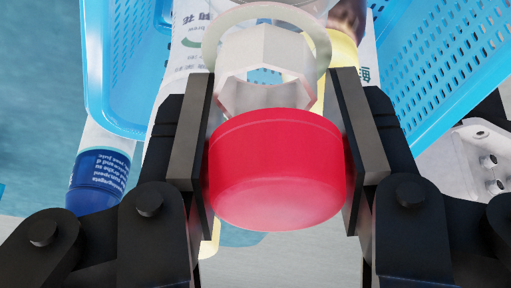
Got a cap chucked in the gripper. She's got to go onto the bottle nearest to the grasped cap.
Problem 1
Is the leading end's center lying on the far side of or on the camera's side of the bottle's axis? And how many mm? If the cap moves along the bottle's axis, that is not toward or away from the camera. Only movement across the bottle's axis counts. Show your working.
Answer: Leading end at (275, 146), bottle at (263, 99)
Gap along the axis ≈ 11.1 mm
Pushed straight on, it lands at (276, 107)
Its miss has a component of 8.1 px away from the camera
Scale that way ≈ 2.54 px/mm
Offset = 8.1 / 2.54 = 3.2 mm
Answer: far side, 3.2 mm
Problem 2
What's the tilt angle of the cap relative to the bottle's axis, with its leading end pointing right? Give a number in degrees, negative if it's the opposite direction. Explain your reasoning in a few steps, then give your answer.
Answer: Leading end at (275, 146)
10 mm back along its center line: (277, 184)
If it were straight, that would be at (273, 184)
The difference has a component of 3.1 px right
At about 4.56 px/mm, that's 3.1 / 4.56 = 0.7 mm
Its rear end leans asin(0.7 / 10) = 4° that way, so its leading end points left
Answer: -4
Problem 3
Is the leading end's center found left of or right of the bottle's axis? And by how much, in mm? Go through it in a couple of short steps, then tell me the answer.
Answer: Leading end at (275, 146), bottle at (263, 99)
Gap along the axis ≈ 11.1 mm
Pushed straight on, it lands at (276, 107)
Its miss has a component of 13.1 px right
Scale that way ≈ 4.15 px/mm
Offset = 13.1 / 4.15 = 3.2 mm
Answer: right, 3.2 mm
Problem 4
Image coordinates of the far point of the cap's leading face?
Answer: (273, 177)
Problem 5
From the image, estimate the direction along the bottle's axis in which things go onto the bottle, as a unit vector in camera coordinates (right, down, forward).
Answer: [0.05, -0.84, 0.54]
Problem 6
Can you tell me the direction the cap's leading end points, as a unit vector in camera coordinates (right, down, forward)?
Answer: [-0.02, -0.85, 0.53]
